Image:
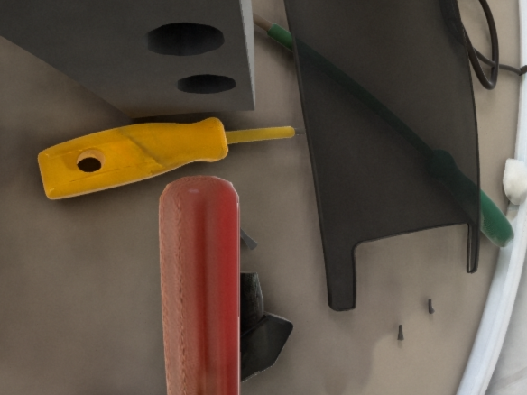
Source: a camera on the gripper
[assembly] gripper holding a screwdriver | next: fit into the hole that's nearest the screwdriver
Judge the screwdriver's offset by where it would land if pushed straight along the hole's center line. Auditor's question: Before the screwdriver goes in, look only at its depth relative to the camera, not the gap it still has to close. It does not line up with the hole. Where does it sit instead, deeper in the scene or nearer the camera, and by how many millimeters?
Nearer the camera, 1.5 mm
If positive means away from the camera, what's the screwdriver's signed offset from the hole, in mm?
-1.5 mm
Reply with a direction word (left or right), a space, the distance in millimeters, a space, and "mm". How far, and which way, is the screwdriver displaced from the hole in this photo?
right 3.6 mm
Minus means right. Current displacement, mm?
-3.6 mm
